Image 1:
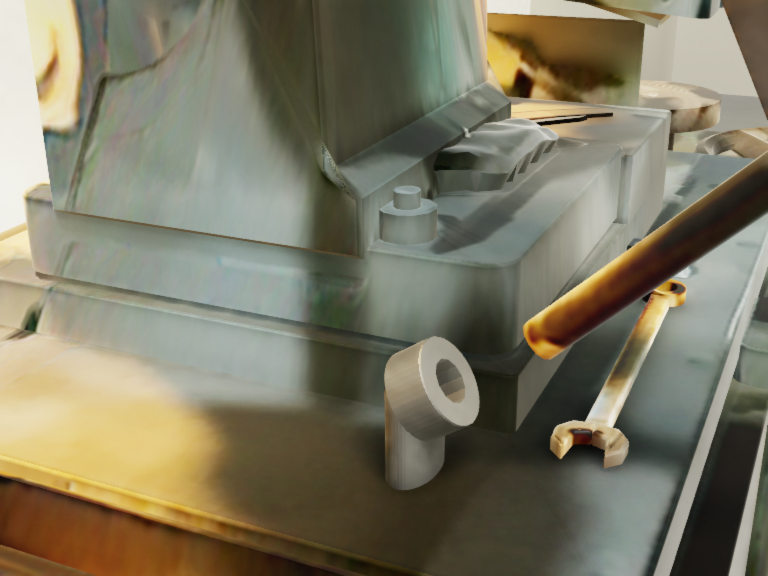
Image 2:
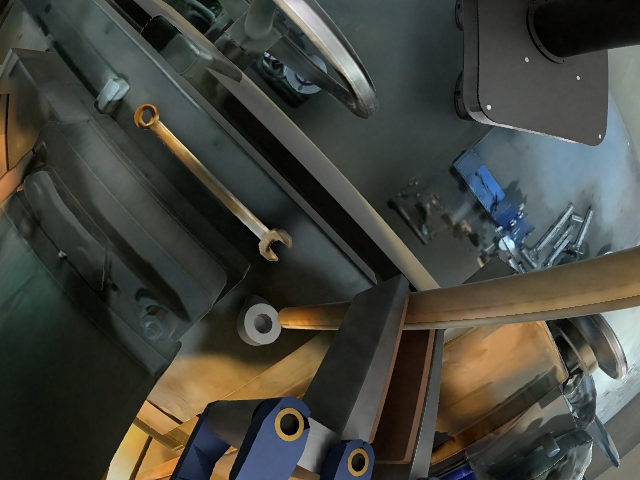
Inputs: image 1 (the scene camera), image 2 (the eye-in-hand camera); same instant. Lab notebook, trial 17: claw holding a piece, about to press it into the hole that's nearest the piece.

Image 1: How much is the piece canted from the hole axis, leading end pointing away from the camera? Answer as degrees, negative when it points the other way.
+2
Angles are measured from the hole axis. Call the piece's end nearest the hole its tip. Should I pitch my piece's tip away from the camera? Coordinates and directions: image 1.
No.
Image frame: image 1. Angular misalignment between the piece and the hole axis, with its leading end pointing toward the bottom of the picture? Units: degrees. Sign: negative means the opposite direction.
+10
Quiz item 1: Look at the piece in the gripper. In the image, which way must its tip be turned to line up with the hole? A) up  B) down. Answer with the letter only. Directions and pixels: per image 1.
A
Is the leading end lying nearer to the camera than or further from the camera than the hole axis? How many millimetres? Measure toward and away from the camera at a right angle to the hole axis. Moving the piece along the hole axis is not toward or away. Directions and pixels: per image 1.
Nearer, 0.4 mm
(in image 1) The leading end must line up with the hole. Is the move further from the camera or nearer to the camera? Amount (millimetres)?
Further, 0.4 mm
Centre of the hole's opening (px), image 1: (450,380)
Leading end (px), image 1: (538,340)
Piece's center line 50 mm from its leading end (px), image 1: (675,245)
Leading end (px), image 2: (286,318)
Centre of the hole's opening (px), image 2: (263,323)
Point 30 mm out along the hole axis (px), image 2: (284,317)
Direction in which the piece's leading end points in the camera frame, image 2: [-0.50, 0.23, 0.83]
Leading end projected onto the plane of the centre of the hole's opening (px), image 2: (263,324)
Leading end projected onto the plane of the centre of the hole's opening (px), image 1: (449,379)
